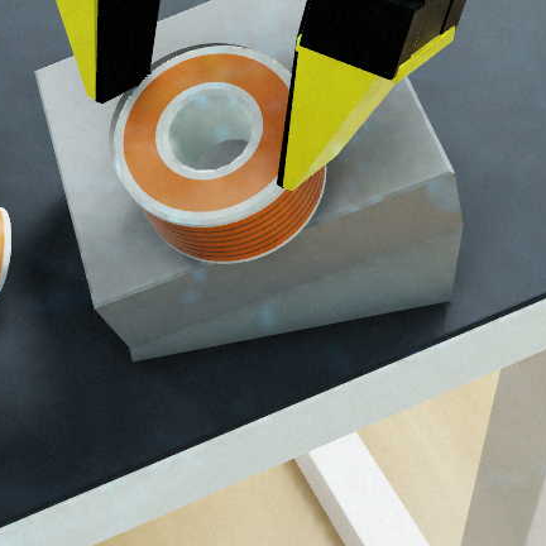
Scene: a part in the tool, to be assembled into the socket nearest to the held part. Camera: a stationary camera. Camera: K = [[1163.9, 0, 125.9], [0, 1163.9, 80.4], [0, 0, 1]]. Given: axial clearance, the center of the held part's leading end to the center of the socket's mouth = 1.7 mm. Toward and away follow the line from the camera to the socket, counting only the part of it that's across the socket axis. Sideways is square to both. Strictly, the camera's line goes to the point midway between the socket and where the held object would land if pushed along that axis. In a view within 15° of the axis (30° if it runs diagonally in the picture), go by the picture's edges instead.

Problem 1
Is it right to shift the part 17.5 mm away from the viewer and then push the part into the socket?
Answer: Yes. It's already straight, so go ahead.
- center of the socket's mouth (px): [202, 125]
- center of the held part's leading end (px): [232, 176]
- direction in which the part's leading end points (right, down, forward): [0.30, 0.50, 0.81]
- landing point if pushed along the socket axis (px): [234, 179]
